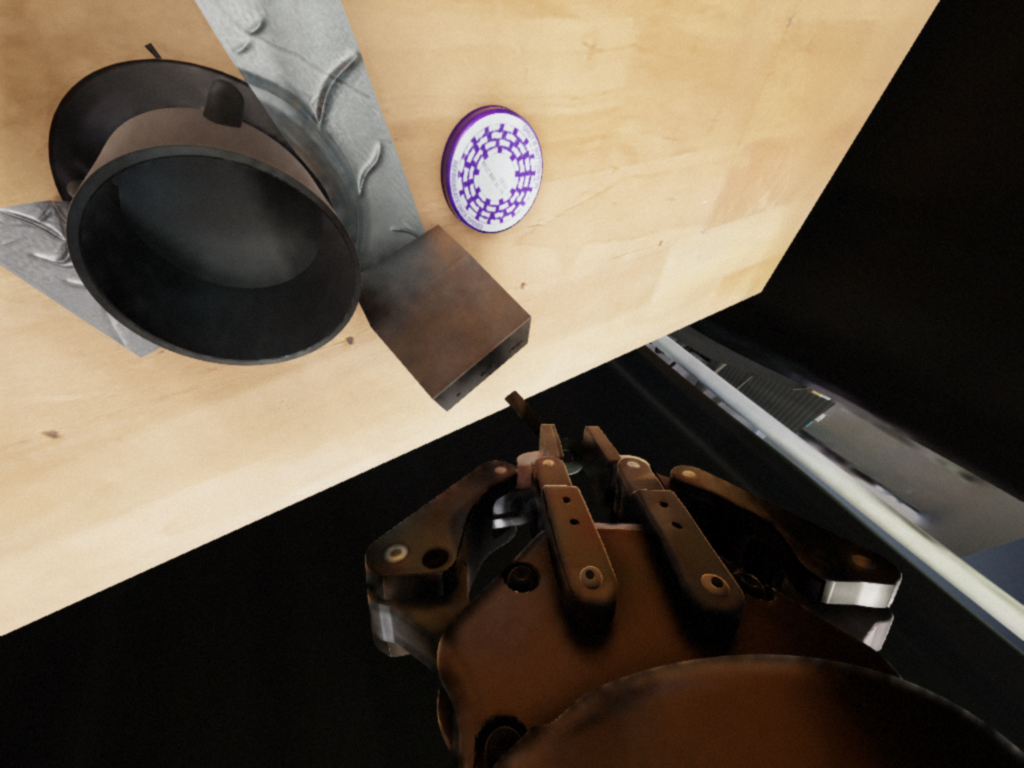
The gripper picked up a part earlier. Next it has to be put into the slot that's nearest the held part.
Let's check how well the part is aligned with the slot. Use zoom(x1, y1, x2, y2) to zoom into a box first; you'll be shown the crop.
zoom(460, 350, 560, 450)
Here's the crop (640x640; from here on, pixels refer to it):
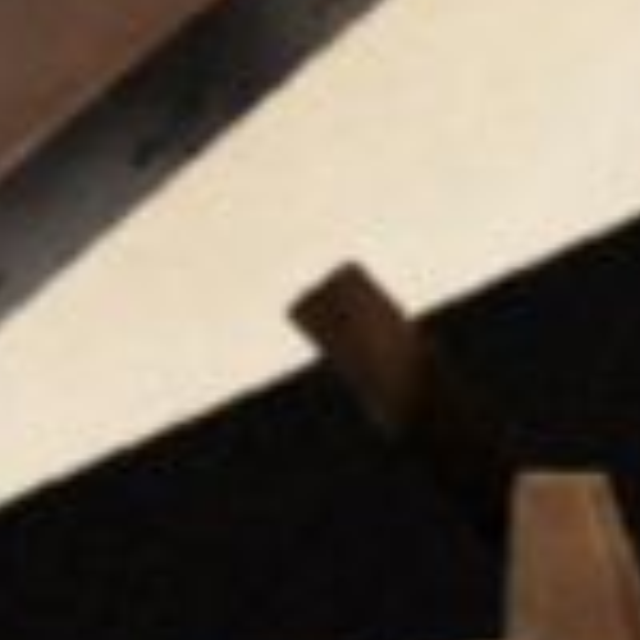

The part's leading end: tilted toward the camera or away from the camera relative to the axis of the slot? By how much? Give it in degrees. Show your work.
If it were straight, the part would be seen about 81° from end-on
It's seen about 77° from end-on
Its tail end leans 81 - 77 = 4° toward the camera, so its leading end points away from the camera
Answer: away, 4°

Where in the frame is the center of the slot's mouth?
(178, 127)

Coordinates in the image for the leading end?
(315, 281)

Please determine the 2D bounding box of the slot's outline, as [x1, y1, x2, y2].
[133, 87, 222, 169]

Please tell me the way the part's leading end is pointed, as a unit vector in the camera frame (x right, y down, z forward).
[-0.66, -0.71, 0.24]

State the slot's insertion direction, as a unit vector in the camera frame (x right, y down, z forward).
[-0.67, -0.72, 0.18]

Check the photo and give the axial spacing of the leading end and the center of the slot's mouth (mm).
19.9 mm

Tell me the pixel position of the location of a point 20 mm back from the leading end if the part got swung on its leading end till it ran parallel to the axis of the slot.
(475, 456)

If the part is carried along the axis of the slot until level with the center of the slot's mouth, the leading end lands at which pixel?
(163, 114)
